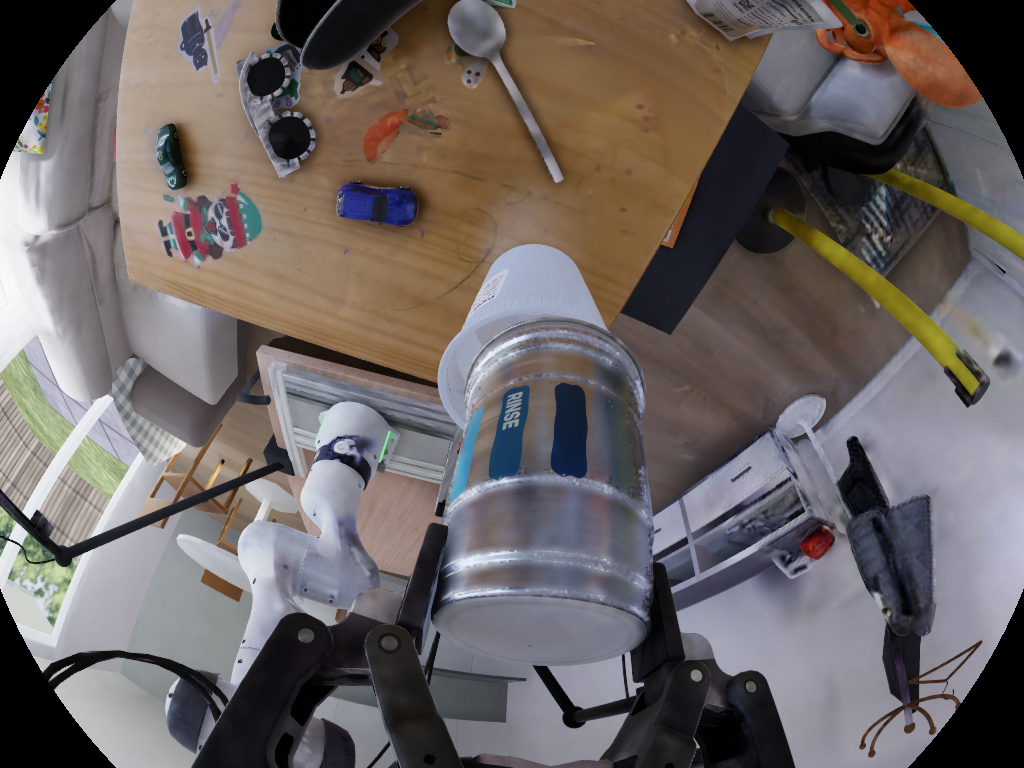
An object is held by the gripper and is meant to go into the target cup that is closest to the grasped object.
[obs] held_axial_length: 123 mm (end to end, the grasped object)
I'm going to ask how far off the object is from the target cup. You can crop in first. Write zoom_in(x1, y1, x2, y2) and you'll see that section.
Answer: zoom_in(230, 120, 830, 720)
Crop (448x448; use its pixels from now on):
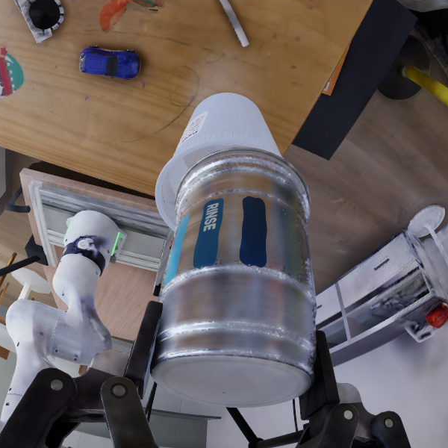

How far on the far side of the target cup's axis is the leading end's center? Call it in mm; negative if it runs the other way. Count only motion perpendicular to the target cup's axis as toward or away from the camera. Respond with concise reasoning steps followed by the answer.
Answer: Leading end at (242, 210), target cup at (227, 204)
Gap along the axis ≈ 23.3 mm
Pushed straight in, it lands at (241, 189)
Its miss has a component of 14.4 px nearer to the camera
Scale that way ≈ 0.98 px/mm
Offset = 14.4 / 0.98 = 14.7 mm
So: -14.7

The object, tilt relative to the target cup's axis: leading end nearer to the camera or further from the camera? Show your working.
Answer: If it were straight, the object would be seen about 43° from end-on
It's seen about 35° from end-on
Its tail end leans 43 - 35 = 8° nearer to the camera, so its leading end points further from the camera
So: further

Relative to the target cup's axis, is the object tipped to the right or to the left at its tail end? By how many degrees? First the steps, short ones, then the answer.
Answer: Leading end at (242, 210)
50 mm back along its center line: (240, 261)
If it were straight, that would be at (245, 269)
The difference has a component of 5.1 px to the left
At about 1.76 px/mm, that's 5.1 / 1.76 = 2.9 mm
Its tail end leans asin(2.9 / 50) = 3° that way, so its leading end points to the right
So: left, 3 deg
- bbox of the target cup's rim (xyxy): [158, 143, 296, 247]
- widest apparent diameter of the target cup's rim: 138 px
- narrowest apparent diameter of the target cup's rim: 104 px
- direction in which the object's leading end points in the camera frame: [0.11, -0.54, 0.84]
